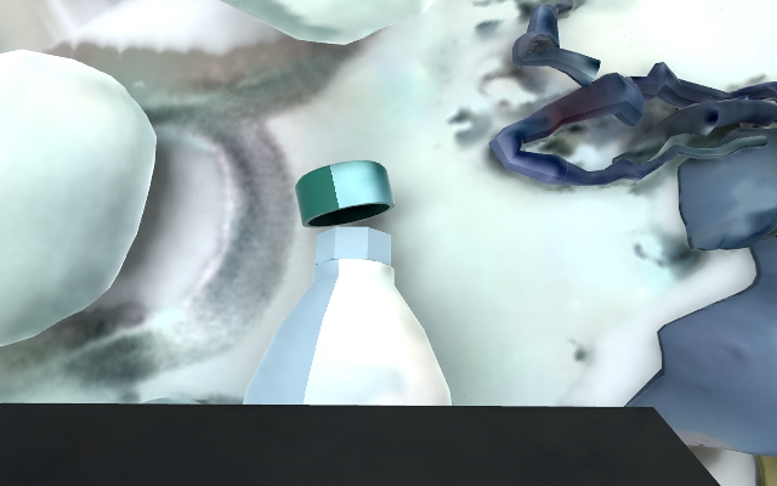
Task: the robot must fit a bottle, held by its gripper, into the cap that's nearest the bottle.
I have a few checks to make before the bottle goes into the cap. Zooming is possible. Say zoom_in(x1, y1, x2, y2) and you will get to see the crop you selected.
zoom_in(250, 160, 500, 410)
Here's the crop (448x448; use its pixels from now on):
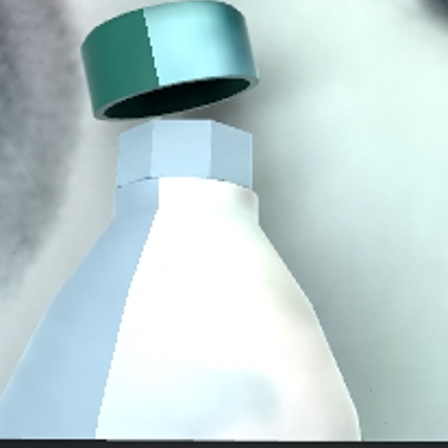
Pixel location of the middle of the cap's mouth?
(178, 99)
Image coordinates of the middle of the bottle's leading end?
(188, 142)
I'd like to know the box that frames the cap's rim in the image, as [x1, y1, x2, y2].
[103, 77, 250, 119]
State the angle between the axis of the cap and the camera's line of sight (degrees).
79.7°
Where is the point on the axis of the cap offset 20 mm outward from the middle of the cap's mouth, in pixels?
(199, 196)
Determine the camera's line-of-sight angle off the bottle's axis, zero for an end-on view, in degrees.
70.8°
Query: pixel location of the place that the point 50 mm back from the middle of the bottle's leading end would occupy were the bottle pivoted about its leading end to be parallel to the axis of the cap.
(241, 383)
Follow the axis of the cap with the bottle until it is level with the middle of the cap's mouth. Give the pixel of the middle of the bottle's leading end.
(179, 104)
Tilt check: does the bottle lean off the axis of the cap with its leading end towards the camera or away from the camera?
Away
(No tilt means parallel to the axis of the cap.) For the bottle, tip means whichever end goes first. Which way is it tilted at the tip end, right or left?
right
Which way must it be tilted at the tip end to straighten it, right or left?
left
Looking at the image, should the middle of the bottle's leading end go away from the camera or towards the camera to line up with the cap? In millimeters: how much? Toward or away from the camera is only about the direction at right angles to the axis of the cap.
Can't tell exactly from this view: probably between 14 mm towards and 3 mm towards. A closer look or another angle would help.
